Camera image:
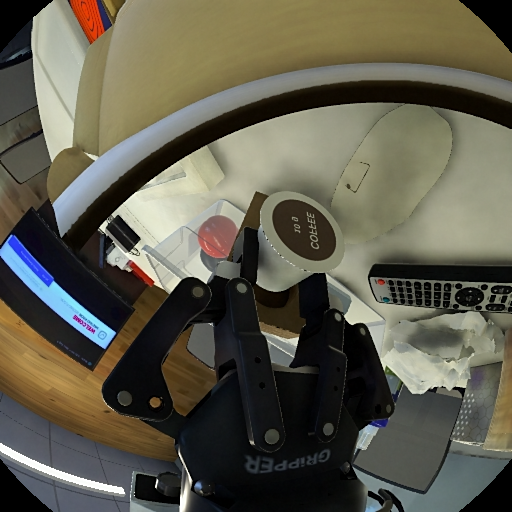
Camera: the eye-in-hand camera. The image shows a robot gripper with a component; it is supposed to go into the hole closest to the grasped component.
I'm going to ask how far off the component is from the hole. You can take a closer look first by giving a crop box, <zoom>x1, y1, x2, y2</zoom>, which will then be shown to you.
<zoom>190, 220, 310, 340</zoom>
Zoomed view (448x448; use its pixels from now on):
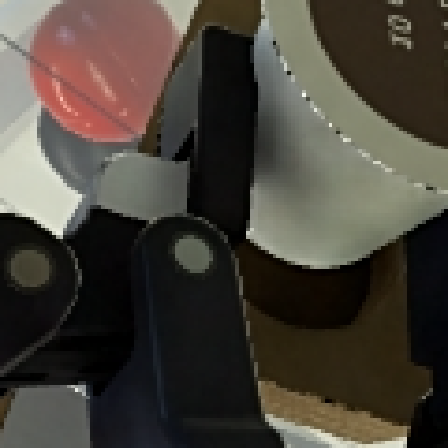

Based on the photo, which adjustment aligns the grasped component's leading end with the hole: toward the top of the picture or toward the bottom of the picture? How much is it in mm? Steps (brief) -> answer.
Leading end at [304, 172], hole at [314, 226]
Gap along the axis ≈ 22.1 mm
Pushed straight in, it lands at [277, 212]
Its miss has a component of 11.9 px toward the top of the picture
Scale that way ≈ 4.68 px/mm
Offset = 11.9 / 4.68 = 2.5 mm
So: down, 2.5 mm

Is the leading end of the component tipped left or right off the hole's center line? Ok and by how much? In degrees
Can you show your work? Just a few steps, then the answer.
Leading end at [304, 172]
30 mm back along its center line: [384, 84]
If it were straight, that would be at [355, 98]
The difference has a component of 32.3 px right
At about 6.38 px/mm, that's 32.3 / 6.38 = 5.1 mm
Its tail end leans asin(5.1 / 30) = 10° that way, so its leading end points left
So: left, 10 degrees

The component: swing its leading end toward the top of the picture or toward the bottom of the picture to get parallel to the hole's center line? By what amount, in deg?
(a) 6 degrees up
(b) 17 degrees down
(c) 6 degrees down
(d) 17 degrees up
a
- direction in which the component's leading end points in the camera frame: [-0.35, 0.48, 0.81]
